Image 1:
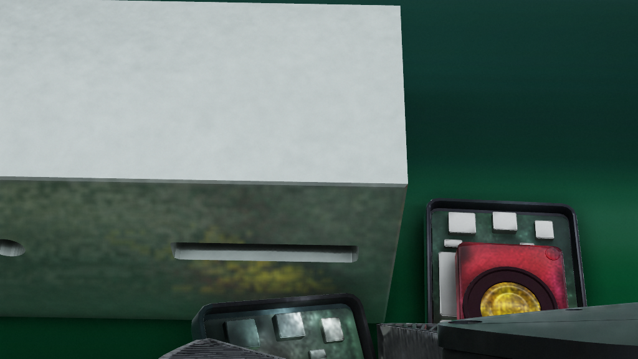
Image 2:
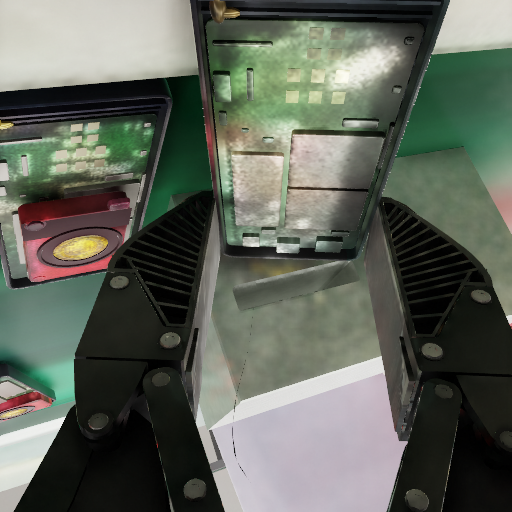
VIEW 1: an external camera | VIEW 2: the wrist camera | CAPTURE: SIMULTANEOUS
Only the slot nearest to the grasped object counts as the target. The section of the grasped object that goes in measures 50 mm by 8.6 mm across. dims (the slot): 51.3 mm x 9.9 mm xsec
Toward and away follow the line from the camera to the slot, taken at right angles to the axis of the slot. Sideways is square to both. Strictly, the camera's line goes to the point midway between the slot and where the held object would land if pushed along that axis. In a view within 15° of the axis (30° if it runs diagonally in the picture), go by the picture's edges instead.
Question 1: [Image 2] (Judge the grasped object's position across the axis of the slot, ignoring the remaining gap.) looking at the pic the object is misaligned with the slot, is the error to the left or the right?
to the left
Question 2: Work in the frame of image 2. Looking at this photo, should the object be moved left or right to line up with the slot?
It should be moved right.
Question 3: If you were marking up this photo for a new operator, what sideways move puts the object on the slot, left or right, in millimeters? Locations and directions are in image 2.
Right, 10.0 mm
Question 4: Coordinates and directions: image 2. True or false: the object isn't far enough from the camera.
False
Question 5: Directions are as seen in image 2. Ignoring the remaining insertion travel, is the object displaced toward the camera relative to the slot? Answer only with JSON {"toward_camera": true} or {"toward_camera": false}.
{"toward_camera": false}
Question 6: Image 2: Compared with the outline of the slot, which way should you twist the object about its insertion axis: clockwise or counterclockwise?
Twist it counterclockwise.
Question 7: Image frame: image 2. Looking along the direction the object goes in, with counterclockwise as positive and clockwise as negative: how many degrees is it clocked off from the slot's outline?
-22°
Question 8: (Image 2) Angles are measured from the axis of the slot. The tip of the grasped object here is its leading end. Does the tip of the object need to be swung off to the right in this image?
No.
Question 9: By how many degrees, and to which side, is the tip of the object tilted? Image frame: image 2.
13° to the right
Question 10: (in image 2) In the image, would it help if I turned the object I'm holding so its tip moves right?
No
